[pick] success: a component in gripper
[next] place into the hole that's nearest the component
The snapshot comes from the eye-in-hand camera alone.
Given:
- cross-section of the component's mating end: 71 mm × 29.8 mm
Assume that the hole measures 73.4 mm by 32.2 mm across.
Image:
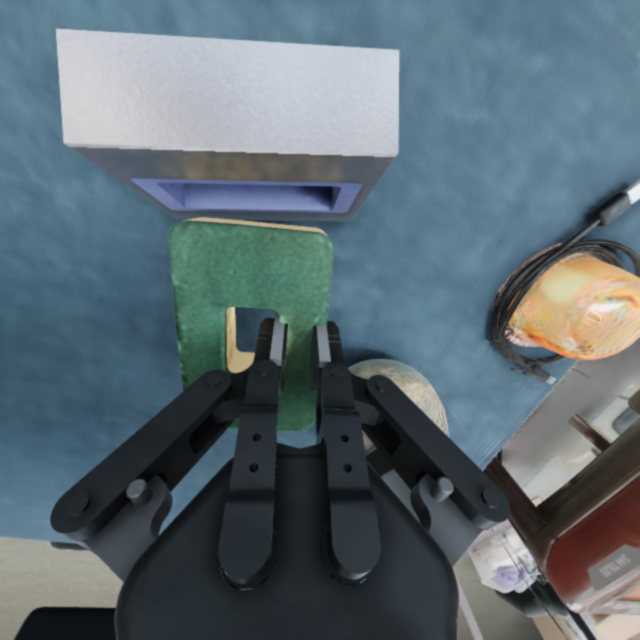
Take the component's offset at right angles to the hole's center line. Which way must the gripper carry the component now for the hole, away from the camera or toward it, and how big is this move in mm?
Toward the camera, 3.4 mm.

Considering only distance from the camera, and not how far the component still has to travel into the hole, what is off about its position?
It is too far from the camera

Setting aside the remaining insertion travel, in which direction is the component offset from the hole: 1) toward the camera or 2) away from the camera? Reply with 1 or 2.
2

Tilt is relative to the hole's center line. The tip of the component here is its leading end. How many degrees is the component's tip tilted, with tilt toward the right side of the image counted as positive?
2°

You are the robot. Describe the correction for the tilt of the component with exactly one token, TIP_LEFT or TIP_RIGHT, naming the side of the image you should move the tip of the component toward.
TIP_LEFT

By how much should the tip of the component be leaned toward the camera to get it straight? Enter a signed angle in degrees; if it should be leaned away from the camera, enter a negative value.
-18°

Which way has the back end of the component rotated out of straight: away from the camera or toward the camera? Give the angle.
Away from the camera, 18°
